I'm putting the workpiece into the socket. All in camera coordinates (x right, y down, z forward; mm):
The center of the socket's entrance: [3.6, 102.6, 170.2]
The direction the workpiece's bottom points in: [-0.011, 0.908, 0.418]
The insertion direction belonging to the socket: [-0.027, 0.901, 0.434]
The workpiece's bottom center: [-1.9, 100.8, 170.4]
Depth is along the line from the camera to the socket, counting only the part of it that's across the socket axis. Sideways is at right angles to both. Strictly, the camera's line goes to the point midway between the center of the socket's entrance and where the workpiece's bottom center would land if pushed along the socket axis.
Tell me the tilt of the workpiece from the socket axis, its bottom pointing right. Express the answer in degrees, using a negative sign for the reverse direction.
1
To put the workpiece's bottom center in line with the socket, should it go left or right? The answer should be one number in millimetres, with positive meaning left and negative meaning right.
-6
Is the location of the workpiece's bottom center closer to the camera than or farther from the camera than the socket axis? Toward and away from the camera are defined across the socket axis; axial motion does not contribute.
Farther
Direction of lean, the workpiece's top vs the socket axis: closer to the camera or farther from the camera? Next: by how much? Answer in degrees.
1° farther
